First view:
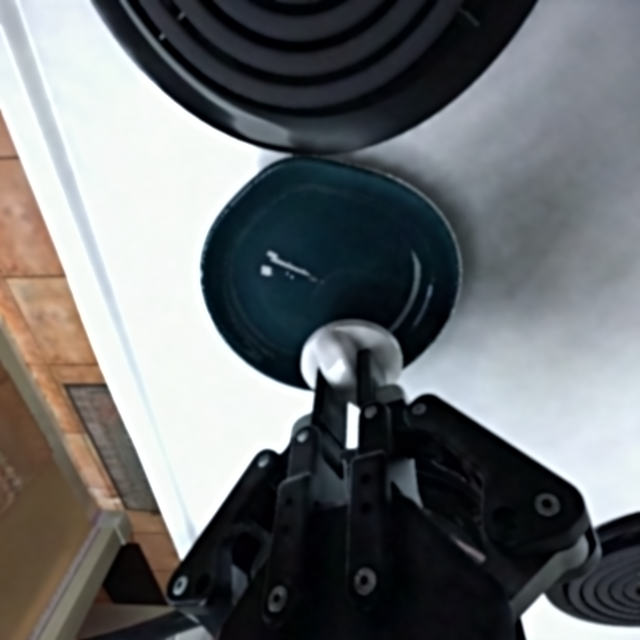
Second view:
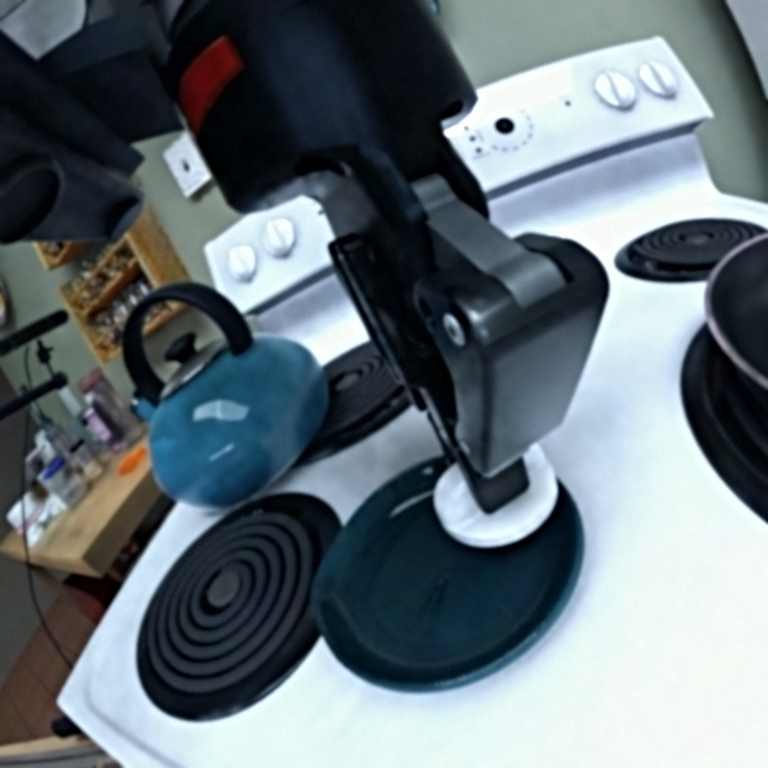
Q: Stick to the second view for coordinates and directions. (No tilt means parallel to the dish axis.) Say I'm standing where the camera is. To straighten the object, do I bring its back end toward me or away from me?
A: Away

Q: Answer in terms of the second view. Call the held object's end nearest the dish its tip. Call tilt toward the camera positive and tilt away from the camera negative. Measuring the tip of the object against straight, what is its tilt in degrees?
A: -2°

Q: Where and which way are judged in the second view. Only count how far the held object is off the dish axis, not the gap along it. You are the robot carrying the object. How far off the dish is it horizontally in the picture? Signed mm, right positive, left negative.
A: +34.6 mm

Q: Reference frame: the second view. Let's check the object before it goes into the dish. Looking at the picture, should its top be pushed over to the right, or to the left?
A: Left

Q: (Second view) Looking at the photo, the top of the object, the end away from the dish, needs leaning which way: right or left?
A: left
